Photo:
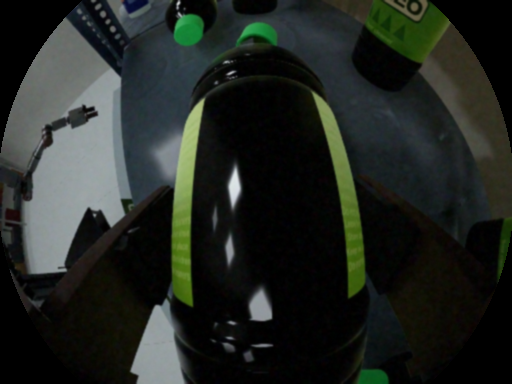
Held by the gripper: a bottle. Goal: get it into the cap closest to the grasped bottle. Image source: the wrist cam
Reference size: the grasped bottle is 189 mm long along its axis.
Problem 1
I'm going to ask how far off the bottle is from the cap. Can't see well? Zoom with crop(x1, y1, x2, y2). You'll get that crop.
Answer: crop(170, 0, 330, 160)
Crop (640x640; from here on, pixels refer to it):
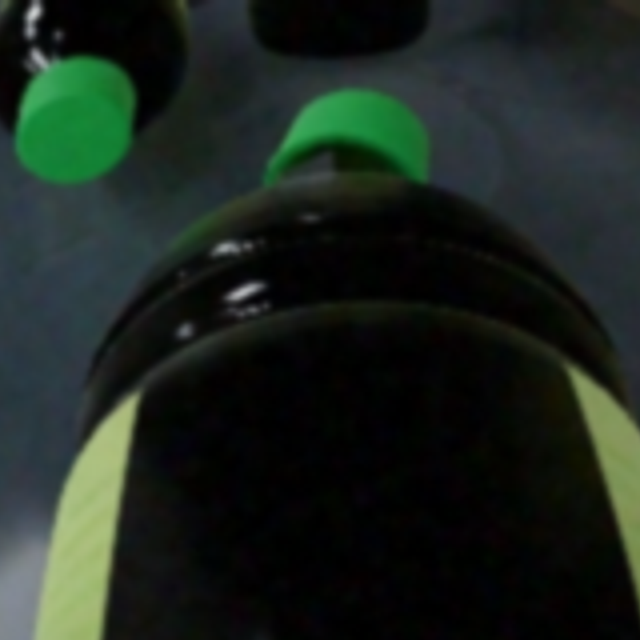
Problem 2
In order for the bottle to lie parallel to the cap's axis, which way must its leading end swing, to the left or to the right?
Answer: Right
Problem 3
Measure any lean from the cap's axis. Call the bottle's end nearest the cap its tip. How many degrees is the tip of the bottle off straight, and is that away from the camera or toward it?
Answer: 7.4°, away from the camera
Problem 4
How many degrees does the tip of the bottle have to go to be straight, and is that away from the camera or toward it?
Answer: 7.4°, toward the camera
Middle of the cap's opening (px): (343, 198)
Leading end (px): (336, 208)
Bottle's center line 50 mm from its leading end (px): (350, 377)
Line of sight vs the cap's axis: 32.8°
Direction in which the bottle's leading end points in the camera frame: [-0.04, -0.95, 0.30]
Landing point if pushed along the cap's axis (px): (341, 192)
